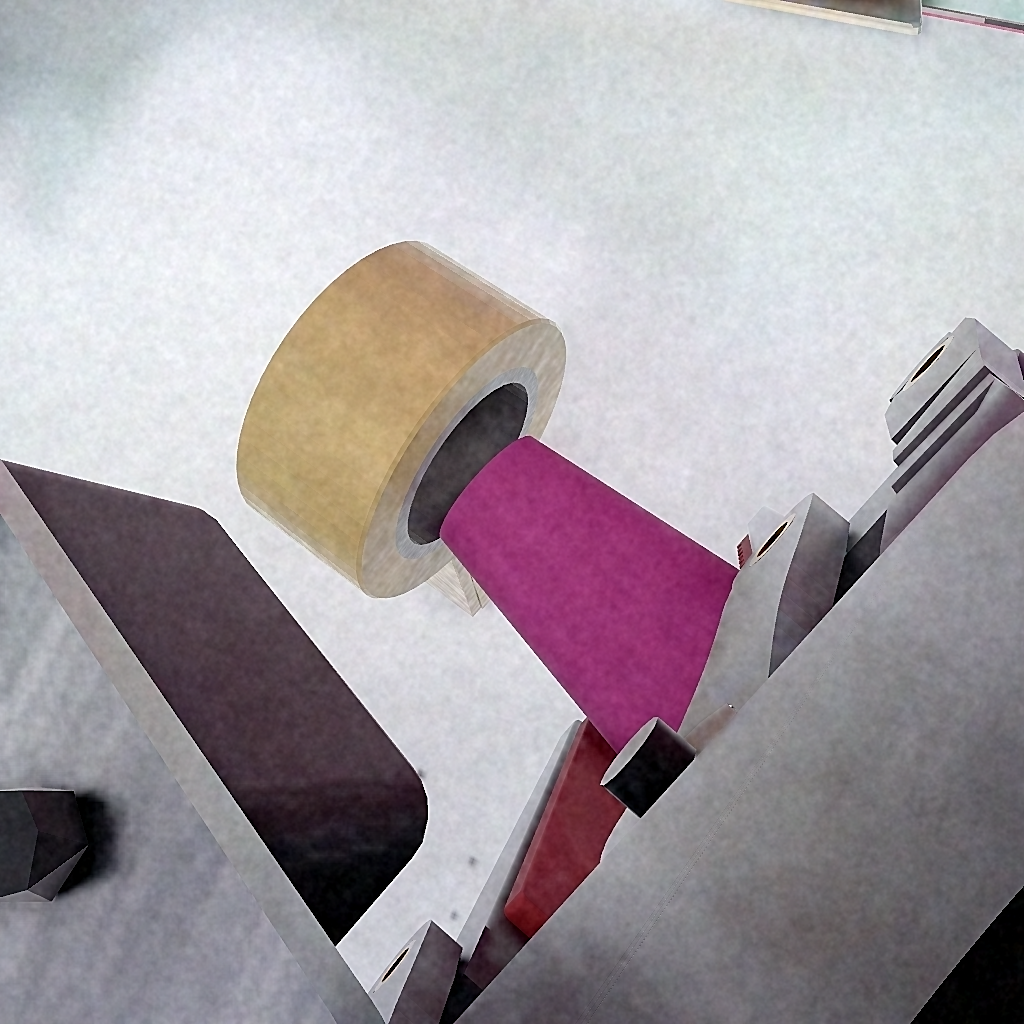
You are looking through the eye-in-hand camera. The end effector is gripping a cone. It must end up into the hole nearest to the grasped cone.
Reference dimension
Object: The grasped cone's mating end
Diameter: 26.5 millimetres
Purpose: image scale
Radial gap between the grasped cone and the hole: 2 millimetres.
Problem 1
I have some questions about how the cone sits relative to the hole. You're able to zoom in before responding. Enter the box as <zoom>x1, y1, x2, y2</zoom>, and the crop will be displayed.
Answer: <zoom>310, 200, 890, 780</zoom>
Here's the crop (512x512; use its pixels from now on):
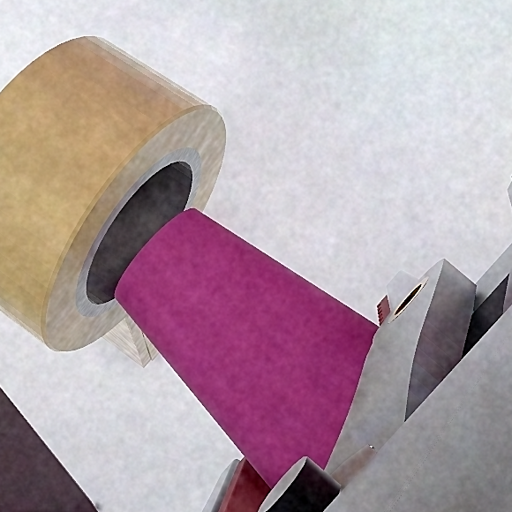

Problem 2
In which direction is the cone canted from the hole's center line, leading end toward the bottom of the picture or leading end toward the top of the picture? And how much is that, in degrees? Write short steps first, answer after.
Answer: Leading end at (156, 254)
30 mm back along its center line: (284, 366)
If it were straight, that would be at (294, 350)
The difference has a component of 19.7 px toward the bottom of the picture
At about 5.86 px/mm, that's 19.7 / 5.86 = 3.4 mm
Its tail end leans asin(3.4 / 30) = 7° that way, so its leading end points toward the top of the picture
=> 7° up

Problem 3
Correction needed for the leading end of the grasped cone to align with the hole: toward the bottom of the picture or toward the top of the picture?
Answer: up

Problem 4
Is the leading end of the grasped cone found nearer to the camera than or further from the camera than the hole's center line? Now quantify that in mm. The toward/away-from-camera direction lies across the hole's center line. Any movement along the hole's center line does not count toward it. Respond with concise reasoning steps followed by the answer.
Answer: Leading end at (156, 254), hole at (141, 234)
Gap along the axis ≈ 5.1 mm
Pushed straight in, it lands at (133, 238)
Its miss has a component of 3.4 px nearer to the camera
Scale that way ≈ 1.86 px/mm
Offset = 3.4 / 1.86 = 1.8 mm
=> 1.8 mm nearer

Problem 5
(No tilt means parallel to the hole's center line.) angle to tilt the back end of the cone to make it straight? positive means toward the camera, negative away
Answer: +4°

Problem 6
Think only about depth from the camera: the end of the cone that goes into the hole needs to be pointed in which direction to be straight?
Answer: Away from the camera
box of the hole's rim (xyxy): [86, 161, 192, 303]
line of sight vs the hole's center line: 71°
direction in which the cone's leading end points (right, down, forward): [-0.74, -0.65, 0.20]
